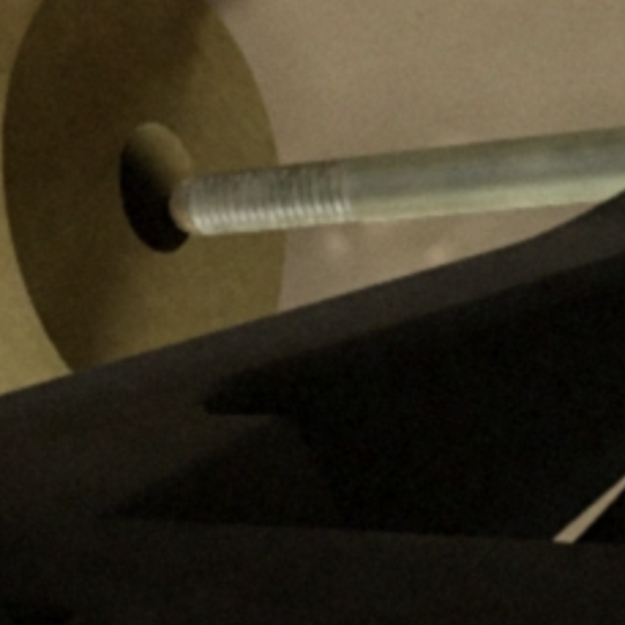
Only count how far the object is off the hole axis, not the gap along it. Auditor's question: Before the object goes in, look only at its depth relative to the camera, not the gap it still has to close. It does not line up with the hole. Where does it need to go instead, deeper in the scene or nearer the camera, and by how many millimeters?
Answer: Deeper in the scene, 4 mm
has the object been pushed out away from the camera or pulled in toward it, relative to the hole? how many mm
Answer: pulled in toward the camera, 4 mm
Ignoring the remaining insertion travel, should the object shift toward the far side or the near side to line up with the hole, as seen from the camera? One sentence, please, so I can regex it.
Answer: It should shift toward the far side.
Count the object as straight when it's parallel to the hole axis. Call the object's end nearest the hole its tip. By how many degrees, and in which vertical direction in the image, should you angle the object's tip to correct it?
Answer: 3° down
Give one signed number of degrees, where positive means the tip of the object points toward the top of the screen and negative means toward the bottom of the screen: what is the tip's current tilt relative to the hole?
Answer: 3
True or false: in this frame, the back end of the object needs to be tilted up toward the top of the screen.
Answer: True
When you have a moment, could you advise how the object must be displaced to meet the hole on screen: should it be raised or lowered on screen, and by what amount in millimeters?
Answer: Raised, 2 mm
